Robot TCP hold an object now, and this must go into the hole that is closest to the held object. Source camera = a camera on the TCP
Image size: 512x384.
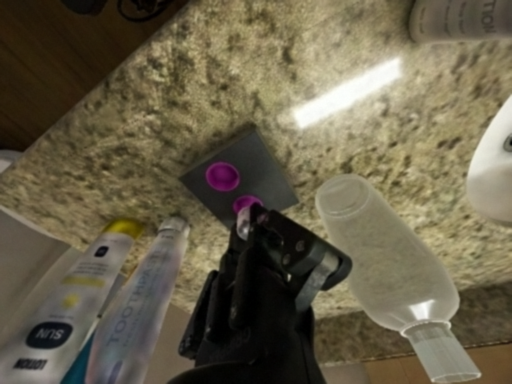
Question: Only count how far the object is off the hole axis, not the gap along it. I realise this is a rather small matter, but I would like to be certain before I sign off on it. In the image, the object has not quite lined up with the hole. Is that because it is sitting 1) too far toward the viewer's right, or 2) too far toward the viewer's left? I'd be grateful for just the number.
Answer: 1
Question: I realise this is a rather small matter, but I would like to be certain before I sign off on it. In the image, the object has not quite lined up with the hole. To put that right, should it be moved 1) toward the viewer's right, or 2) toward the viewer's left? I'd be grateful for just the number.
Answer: 2
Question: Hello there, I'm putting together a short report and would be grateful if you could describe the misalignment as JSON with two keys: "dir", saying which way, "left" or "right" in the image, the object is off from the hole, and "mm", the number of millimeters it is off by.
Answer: {"dir": "right", "mm": 4.3}
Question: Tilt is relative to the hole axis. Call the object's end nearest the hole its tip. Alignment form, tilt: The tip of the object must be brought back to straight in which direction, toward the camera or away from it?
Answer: The tip must be brought back 5° toward the camera.
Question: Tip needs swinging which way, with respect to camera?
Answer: Toward the camera.
